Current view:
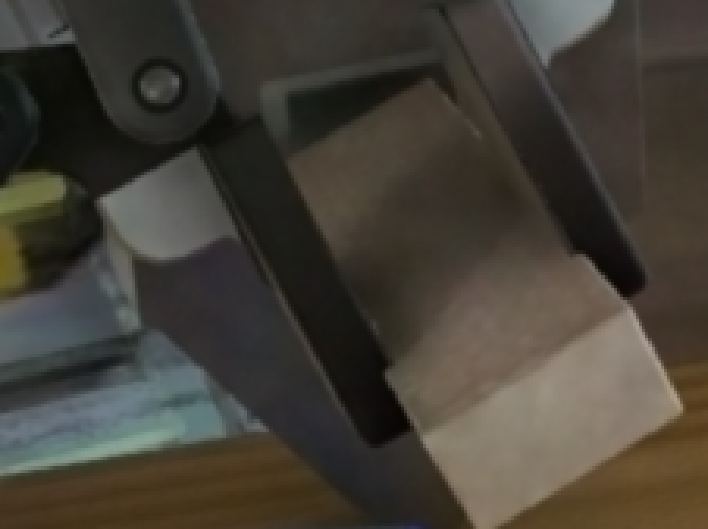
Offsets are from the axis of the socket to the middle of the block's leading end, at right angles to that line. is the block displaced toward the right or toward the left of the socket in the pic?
toward the left
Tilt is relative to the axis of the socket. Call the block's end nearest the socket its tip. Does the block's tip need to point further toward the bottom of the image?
No
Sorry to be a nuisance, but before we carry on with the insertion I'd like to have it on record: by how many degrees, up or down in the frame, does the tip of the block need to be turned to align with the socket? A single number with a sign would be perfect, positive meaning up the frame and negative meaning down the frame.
+4.5°
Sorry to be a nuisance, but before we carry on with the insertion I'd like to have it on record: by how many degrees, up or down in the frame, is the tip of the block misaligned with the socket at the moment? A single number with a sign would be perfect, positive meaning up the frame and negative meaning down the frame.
-4.5°
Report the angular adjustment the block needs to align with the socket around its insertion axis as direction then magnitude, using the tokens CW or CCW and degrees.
CW 20.7
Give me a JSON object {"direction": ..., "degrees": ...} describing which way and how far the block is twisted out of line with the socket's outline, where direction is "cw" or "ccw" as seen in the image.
{"direction": "ccw", "degrees": 20.7}
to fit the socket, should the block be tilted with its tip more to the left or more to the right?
left
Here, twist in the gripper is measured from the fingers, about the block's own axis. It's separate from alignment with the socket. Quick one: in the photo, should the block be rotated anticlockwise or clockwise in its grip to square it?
It should be rotated clockwise in its grip.
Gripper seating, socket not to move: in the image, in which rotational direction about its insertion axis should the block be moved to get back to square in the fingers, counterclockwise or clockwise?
Clockwise
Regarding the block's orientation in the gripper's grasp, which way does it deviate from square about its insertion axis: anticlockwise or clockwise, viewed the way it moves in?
Anticlockwise
